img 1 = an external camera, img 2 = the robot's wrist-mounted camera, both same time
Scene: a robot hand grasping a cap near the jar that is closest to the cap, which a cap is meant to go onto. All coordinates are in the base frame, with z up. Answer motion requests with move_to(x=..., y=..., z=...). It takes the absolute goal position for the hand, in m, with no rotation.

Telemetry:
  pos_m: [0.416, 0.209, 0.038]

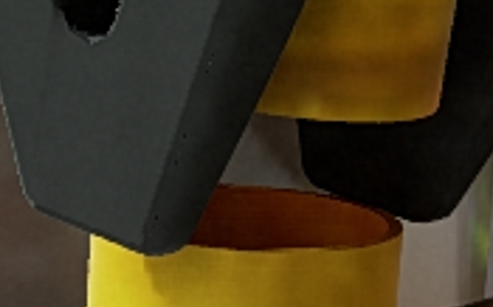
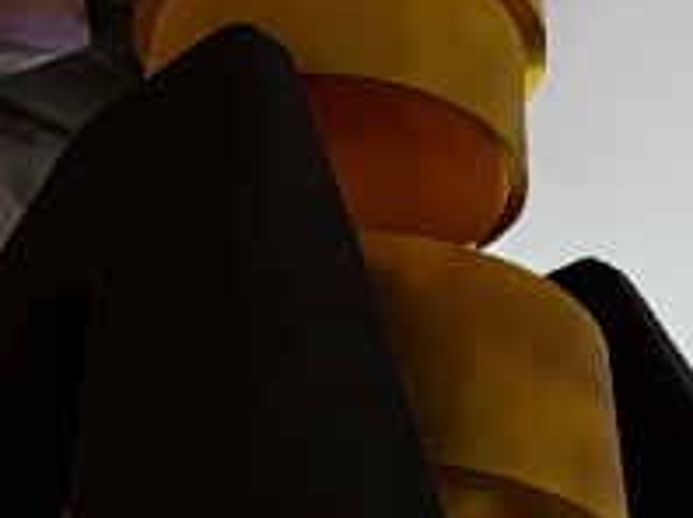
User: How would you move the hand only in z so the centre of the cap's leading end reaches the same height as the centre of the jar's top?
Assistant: move_to(x=0.416, y=0.209, z=0.026)
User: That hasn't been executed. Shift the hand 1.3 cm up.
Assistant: move_to(x=0.416, y=0.209, z=0.051)
